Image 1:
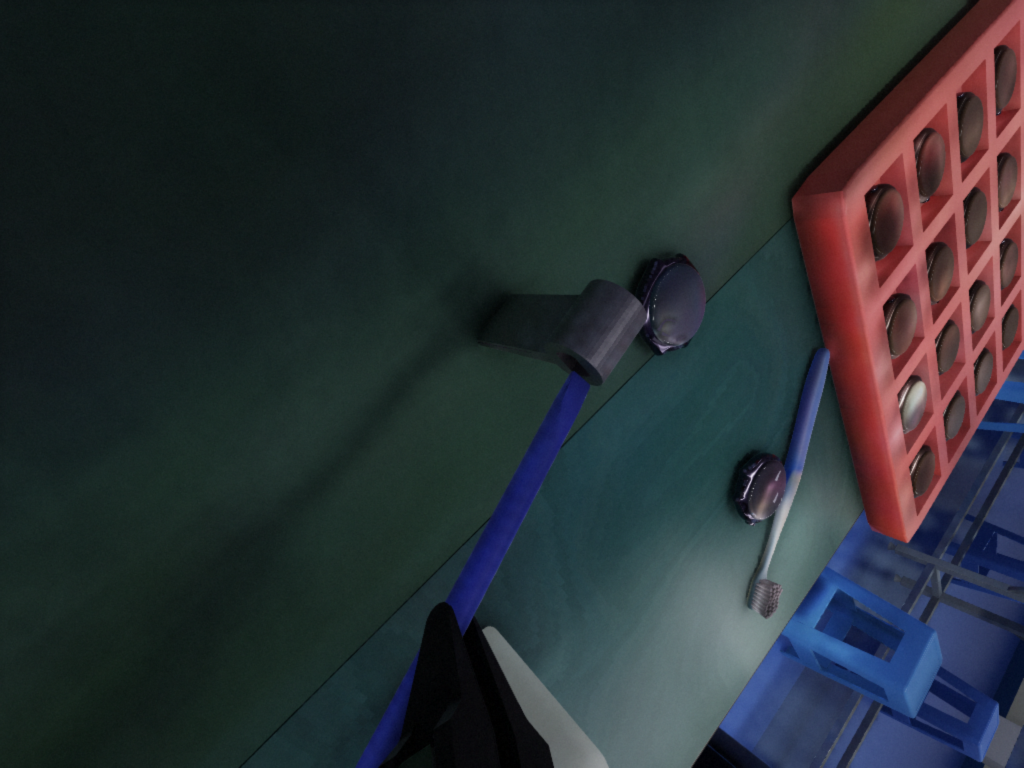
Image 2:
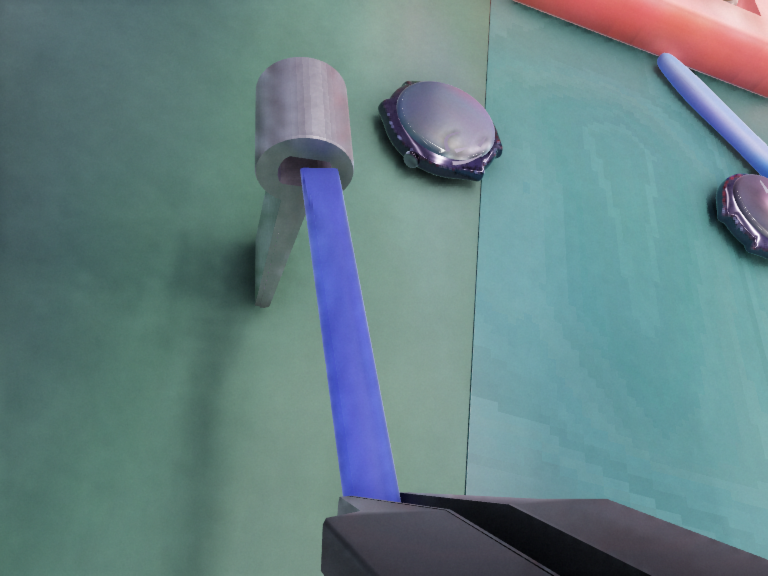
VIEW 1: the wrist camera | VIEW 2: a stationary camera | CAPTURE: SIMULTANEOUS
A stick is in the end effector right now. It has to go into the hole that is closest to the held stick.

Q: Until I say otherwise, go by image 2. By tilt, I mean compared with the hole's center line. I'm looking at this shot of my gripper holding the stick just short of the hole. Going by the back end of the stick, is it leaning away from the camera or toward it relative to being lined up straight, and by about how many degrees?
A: Toward the camera, 8°
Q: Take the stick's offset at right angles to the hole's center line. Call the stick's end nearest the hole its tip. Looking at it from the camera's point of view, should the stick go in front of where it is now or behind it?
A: behind
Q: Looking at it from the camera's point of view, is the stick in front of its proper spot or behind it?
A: front
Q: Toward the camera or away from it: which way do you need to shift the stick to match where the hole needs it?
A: Away
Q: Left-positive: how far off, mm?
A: -3.1 mm
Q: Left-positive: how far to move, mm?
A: 3.1 mm
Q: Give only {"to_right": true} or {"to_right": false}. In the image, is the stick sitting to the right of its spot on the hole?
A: {"to_right": true}
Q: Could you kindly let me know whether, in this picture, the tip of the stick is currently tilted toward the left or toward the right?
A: The tip is tilted toward the left.
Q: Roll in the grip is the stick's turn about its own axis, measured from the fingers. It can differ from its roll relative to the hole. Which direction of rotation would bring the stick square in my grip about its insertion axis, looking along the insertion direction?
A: Clockwise
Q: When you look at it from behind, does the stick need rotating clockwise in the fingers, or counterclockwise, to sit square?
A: clockwise
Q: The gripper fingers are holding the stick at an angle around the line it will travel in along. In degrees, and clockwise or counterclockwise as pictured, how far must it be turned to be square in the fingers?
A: 8 degrees, clockwise
